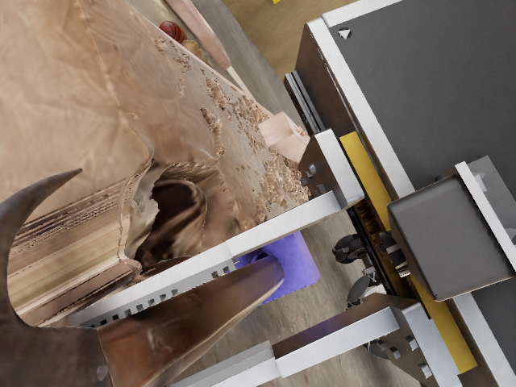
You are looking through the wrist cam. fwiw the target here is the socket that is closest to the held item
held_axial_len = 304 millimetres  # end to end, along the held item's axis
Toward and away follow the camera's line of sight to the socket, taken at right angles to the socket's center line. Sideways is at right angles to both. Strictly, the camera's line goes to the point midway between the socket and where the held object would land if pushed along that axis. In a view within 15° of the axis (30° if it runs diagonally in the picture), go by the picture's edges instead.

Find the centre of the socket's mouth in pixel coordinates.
(263,268)
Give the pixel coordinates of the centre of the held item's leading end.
(272,270)
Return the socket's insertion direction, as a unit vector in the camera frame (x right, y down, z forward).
[0.31, 0.05, 0.95]
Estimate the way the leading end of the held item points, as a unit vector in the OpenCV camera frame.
[0.24, 0.10, 0.97]
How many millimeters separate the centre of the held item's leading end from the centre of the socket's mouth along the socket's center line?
Unclear at this size: probably 0 to 15 mm. A closer look would help.
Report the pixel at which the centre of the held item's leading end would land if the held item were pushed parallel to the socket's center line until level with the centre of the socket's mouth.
(273,270)
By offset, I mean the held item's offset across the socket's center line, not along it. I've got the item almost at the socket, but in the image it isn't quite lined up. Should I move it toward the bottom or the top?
top
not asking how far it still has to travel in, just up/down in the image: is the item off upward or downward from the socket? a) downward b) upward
a
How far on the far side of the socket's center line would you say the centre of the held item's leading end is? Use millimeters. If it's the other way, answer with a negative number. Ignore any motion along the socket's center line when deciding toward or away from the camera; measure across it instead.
-8
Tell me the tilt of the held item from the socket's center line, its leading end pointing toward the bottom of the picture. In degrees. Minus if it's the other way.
0
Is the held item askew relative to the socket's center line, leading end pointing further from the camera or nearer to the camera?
Further
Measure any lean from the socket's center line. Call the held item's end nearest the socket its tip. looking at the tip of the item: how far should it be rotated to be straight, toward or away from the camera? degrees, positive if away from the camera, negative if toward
-5°
